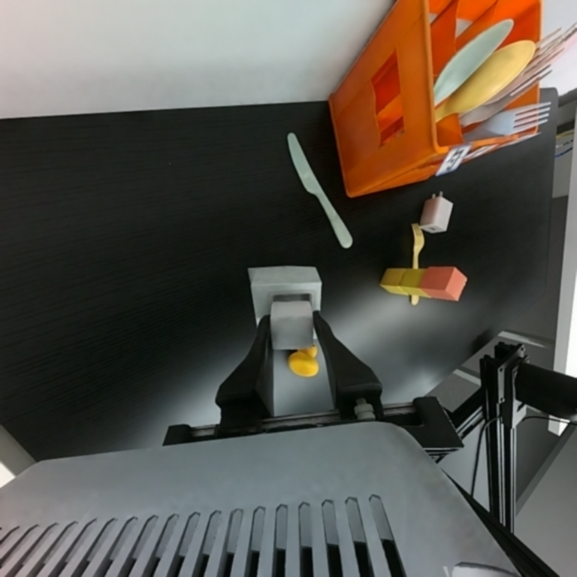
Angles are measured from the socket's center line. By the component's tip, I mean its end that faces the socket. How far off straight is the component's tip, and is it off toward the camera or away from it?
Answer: 7°, away from the camera
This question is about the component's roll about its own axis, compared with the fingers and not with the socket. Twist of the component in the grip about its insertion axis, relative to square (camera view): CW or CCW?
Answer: CW
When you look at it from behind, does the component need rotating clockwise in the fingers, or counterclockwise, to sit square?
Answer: counterclockwise
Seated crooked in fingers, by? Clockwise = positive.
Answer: +7°
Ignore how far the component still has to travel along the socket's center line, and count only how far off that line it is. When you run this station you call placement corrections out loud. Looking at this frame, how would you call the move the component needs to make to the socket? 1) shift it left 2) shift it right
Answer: 2
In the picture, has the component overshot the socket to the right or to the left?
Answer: It has overshot to the left.
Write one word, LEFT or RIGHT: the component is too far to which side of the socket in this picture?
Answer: LEFT
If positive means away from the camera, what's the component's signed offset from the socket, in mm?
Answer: +3 mm
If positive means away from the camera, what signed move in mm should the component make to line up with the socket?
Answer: -3 mm
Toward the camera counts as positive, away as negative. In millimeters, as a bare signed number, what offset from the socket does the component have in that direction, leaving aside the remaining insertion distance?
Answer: -3
